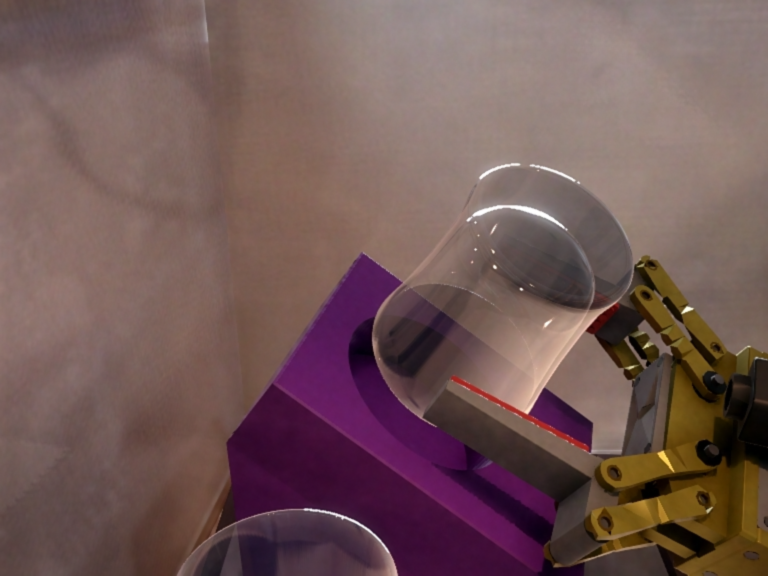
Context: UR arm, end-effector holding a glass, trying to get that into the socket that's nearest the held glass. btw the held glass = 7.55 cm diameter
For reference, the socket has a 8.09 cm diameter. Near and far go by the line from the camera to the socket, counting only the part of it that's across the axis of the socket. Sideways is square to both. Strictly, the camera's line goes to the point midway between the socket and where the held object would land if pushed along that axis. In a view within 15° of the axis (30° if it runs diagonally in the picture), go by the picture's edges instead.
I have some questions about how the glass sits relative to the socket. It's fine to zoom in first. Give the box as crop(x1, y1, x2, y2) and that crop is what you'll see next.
crop(250, 136, 690, 576)
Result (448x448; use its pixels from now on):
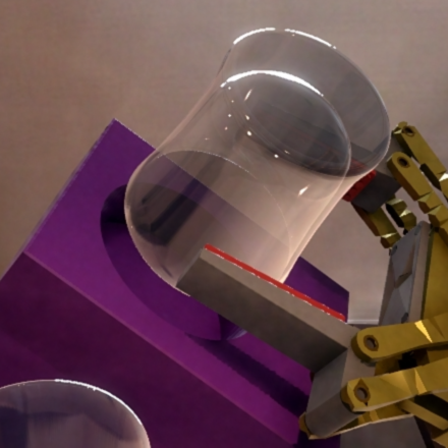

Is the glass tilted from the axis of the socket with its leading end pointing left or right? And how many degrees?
4° right

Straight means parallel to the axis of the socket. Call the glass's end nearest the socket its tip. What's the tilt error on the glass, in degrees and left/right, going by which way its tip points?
4° right

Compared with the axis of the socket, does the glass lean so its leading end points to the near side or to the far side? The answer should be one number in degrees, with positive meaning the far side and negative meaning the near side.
18

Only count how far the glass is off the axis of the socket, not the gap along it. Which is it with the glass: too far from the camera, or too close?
Too far from the camera, 3.7 mm.
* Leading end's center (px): [210, 222]
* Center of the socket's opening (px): [182, 256]
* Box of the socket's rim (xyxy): [100, 182, 259, 339]
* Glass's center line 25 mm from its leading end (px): [236, 189]
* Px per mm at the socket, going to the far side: 1.4
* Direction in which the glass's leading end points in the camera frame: [-0.33, 0.58, 0.75]

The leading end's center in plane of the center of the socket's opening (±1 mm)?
No
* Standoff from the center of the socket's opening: 19.2 mm
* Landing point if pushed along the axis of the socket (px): [184, 250]
